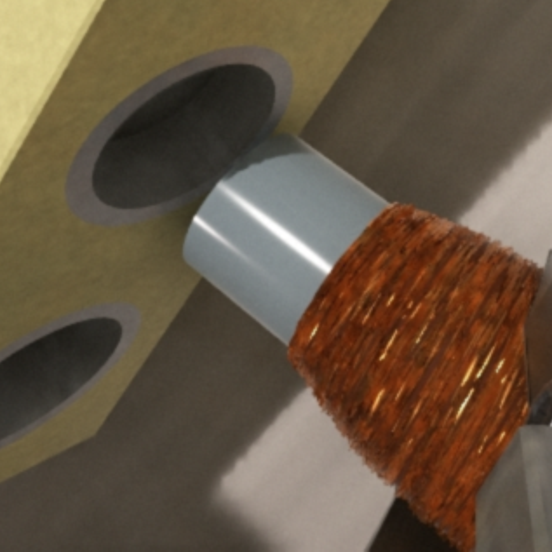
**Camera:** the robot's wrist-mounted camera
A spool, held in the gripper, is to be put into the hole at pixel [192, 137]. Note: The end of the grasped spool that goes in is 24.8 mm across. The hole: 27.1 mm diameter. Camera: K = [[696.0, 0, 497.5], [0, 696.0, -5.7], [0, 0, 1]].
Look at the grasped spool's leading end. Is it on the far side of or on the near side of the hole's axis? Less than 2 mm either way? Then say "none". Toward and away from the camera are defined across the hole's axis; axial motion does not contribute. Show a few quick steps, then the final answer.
Leading end at [245, 197], hole at [192, 137]
Gap along the axis ≈ 3.7 mm
Pushed straight in, it lands at [233, 181]
Its miss has a component of 60.0 px to the far side
Scale that way ≈ 3.14 px/mm
Offset = 60.0 / 3.14 = 19.1 mm
So: Far side
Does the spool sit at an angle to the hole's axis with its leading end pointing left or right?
Left
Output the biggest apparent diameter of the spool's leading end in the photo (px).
167 px
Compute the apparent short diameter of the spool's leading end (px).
55 px
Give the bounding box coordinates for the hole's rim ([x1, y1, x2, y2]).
[92, 63, 275, 208]
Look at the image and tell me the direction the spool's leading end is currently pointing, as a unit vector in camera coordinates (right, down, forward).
[-0.83, -0.50, 0.24]
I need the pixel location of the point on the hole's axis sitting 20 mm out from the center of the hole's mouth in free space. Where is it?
[271, 240]
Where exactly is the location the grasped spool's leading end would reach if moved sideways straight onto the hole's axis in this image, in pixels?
[205, 154]
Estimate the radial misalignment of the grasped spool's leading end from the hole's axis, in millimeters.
19.1 mm
